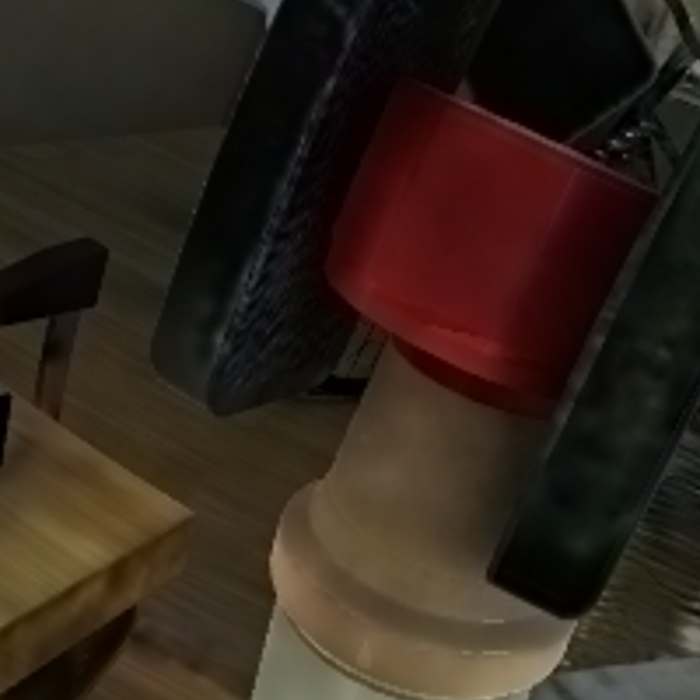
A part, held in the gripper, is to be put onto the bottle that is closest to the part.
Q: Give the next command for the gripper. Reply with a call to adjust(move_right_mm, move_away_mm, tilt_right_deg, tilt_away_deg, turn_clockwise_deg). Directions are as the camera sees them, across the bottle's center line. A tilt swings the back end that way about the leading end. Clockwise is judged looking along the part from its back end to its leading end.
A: adjust(3.1, 2.4, -4, -5, 0)
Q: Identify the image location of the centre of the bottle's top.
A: (499, 365)
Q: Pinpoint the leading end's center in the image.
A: (469, 329)
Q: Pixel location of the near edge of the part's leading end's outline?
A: (453, 367)
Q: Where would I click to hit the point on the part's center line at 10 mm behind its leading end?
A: (523, 207)
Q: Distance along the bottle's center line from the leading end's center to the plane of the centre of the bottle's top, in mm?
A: 2.7 mm
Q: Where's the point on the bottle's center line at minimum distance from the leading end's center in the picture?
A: (511, 334)
